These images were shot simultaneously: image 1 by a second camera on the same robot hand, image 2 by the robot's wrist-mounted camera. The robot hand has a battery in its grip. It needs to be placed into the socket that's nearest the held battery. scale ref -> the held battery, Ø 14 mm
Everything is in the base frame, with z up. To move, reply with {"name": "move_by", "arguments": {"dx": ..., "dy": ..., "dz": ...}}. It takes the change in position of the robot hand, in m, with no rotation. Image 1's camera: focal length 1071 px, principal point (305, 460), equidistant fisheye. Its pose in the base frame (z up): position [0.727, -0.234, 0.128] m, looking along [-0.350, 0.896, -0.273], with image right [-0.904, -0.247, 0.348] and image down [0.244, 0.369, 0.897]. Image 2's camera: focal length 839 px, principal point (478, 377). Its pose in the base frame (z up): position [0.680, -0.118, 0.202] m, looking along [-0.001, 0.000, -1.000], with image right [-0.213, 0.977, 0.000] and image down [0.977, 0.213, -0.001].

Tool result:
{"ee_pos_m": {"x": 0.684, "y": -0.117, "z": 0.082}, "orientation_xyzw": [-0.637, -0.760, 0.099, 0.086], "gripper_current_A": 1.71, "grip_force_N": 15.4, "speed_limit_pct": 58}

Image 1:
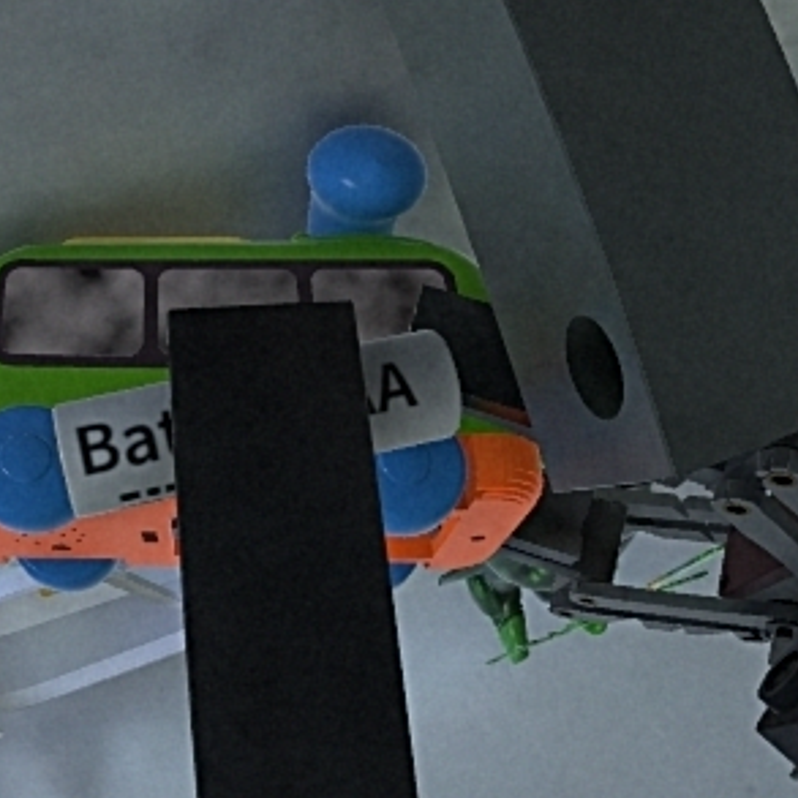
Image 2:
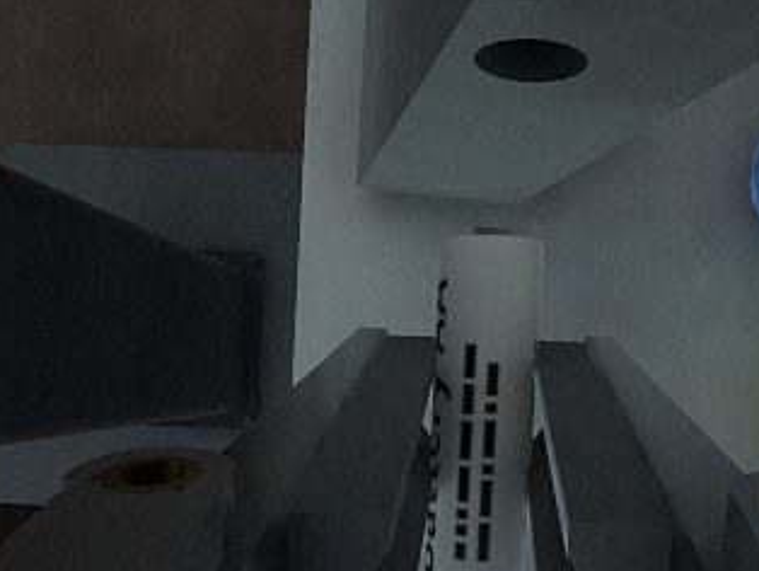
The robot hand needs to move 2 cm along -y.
{"name": "move_by", "arguments": {"dx": 0.000, "dy": -0.020, "dz": 0.000}}
